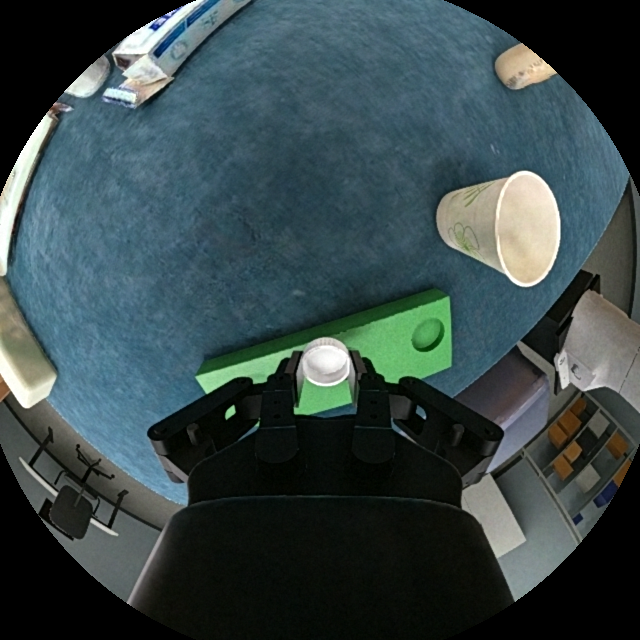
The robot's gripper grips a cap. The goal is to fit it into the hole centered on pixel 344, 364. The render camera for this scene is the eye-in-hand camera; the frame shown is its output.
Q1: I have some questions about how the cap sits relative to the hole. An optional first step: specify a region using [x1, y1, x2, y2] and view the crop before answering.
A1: [240, 280, 400, 440]
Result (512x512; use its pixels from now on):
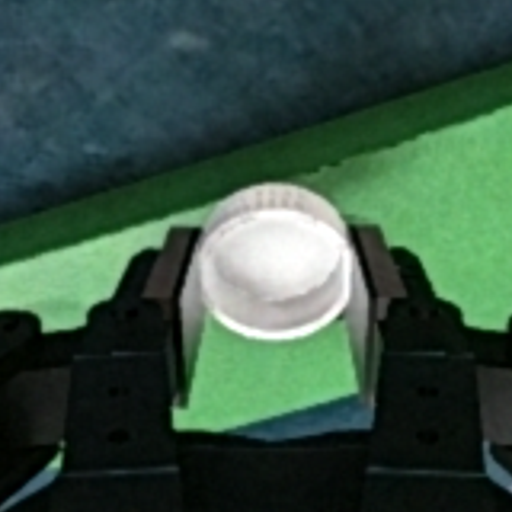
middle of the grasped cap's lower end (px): x=275, y=242
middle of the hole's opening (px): x=335, y=270
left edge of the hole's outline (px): x=272, y=285
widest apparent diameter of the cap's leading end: 142 px
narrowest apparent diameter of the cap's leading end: 117 px
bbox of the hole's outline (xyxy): [270, 214, 397, 320]
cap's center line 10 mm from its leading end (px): x=275, y=269
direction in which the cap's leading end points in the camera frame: [0.02, -0.42, 0.91]
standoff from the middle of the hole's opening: 20.1 mm
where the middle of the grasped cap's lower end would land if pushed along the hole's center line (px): x=267, y=197
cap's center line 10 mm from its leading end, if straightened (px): x=280, y=268
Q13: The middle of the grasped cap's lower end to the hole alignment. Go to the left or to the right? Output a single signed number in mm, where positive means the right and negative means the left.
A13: 12.1
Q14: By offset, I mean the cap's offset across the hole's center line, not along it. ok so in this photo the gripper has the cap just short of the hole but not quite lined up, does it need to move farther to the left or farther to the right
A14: farther to the right
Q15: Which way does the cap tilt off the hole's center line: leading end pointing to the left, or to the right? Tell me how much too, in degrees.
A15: right, 6°
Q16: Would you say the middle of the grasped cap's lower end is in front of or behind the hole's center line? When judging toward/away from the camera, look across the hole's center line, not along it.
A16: in front
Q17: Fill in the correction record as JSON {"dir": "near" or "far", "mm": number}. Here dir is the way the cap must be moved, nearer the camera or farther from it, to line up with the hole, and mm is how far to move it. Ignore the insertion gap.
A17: {"dir": "far", "mm": 25.5}
